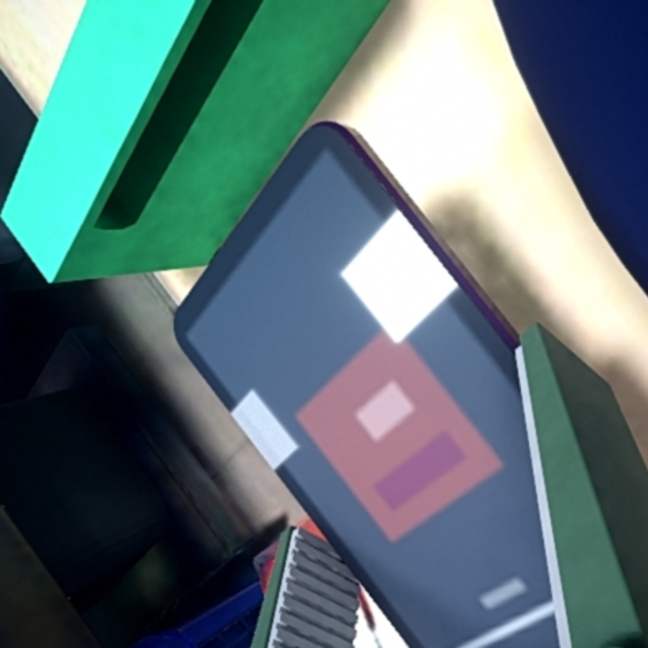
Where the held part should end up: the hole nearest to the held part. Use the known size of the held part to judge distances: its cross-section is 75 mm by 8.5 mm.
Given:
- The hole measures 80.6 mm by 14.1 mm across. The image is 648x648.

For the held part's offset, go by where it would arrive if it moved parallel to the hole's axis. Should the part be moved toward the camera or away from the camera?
away from the camera
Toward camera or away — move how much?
5.5 mm away from the camera.
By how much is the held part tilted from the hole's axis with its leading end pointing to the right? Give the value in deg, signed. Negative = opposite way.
-0.6
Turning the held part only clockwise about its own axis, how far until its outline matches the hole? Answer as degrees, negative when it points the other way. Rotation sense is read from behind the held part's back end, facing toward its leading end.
-0.8
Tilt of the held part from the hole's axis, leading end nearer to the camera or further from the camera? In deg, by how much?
1.0 degrees nearer
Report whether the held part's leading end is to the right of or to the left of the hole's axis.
left
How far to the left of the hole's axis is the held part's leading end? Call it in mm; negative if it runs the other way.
3.3
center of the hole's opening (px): [173, 118]
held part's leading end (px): [240, 227]
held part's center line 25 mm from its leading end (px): [302, 308]
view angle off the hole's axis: 55.2 degrees
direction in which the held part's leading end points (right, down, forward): [-0.61, -0.79, 0.04]
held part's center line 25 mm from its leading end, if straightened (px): [301, 308]
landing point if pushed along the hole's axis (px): [154, 114]
